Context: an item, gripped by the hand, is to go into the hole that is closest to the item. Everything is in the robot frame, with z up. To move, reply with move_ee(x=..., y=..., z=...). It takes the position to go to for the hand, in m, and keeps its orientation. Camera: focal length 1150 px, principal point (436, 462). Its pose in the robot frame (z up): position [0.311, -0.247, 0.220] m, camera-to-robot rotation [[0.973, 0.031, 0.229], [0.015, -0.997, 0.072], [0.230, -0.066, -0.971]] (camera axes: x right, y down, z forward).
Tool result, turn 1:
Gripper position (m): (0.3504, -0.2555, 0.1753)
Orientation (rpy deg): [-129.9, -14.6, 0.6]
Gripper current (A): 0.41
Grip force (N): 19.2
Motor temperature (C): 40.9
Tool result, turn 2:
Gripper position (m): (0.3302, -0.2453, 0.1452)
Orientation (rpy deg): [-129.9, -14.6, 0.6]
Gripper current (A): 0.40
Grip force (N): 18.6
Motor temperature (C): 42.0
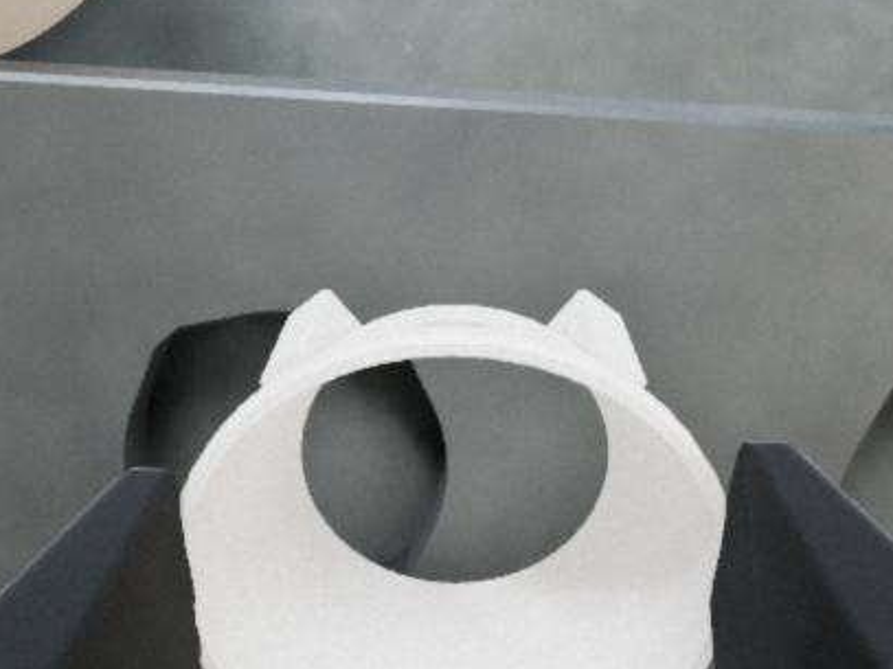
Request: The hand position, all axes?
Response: (0.3302, -0.2453, 0.1452)
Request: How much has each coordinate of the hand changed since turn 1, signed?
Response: (-0.0202, 0.0102, -0.0301)
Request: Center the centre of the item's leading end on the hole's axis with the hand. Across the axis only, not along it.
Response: move_ee(x=0.3141, y=-0.2564, z=0.1363)
